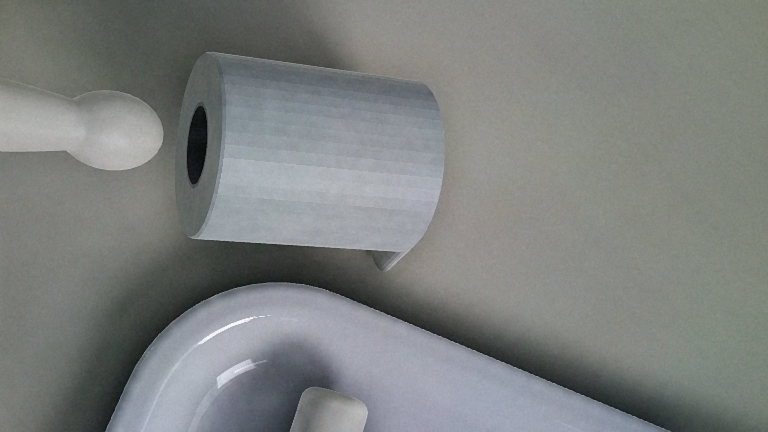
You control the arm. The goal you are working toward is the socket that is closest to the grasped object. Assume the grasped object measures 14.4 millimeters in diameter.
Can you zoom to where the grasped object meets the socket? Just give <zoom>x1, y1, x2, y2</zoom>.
<zoom>0, 0, 380, 380</zoom>
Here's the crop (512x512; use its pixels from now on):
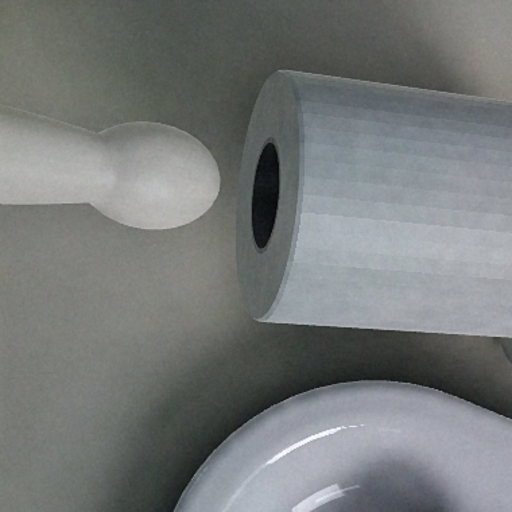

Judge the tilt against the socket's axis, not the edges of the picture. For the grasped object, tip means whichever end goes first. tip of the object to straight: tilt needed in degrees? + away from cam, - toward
-17°

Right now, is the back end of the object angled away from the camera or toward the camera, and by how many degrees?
Toward the camera, 17 degrees

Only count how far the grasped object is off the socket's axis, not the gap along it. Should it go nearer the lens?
No

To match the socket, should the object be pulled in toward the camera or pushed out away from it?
Pushed out

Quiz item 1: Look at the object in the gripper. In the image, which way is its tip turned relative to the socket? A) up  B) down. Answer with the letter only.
B

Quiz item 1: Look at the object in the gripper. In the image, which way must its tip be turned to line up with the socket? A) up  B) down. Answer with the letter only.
A

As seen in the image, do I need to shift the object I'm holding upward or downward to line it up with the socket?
downward
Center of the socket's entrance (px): [265, 195]
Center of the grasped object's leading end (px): [215, 185]
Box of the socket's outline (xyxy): [251, 142, 279, 248]
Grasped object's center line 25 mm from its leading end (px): [39, 160]
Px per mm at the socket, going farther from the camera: 1.7
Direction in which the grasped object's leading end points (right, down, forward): [0.75, 0.07, 0.65]
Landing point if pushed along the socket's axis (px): [270, 190]
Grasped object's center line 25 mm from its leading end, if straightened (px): [25, 165]
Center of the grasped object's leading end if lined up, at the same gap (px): [210, 190]
